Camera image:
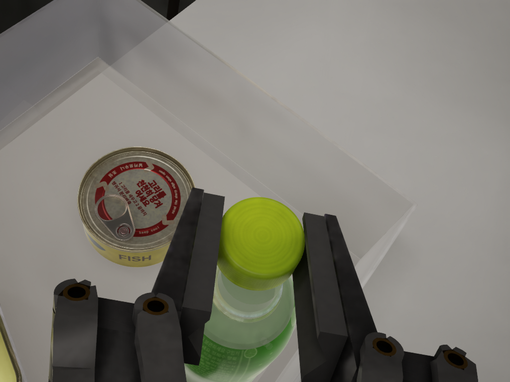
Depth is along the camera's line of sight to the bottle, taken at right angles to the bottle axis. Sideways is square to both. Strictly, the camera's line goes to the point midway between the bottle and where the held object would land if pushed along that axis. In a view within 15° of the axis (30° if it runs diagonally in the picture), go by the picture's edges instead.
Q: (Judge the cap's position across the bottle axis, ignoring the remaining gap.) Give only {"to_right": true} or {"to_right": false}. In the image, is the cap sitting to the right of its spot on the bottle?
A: {"to_right": false}
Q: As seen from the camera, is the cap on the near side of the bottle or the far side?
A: near
